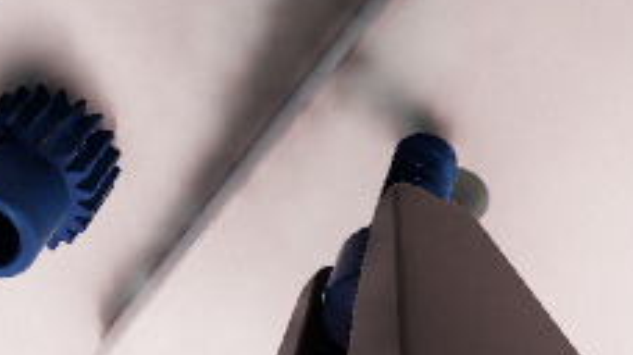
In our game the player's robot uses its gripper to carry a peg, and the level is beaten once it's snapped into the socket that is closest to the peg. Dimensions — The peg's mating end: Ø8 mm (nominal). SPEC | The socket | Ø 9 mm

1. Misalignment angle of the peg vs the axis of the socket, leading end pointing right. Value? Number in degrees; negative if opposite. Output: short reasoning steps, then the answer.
Leading end at [426, 158]
10 mm back along its center line: [411, 209]
If it were straight, that would be at [410, 208]
The difference has a component of 0.3 px right
At about 8.5 px/mm, that's 0.3 / 8.5 = 0.0 mm
Its rear end leans asin(0.0 / 10) = 0° that way
Answer: 0
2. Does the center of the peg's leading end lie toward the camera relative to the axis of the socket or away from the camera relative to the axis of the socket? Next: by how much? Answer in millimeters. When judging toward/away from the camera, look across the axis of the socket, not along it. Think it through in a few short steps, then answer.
Leading end at [426, 158], socket at [454, 196]
Gap along the axis ≈ 2.8 mm
Pushed straight in, it lands at [429, 144]
Its miss has a component of 41.9 px toward the camera
Scale that way ≈ 6.31 px/mm
Offset = 41.9 / 6.31 = 6.6 mm
Answer: 6.6 mm toward
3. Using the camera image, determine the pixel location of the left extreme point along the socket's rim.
[420, 185]
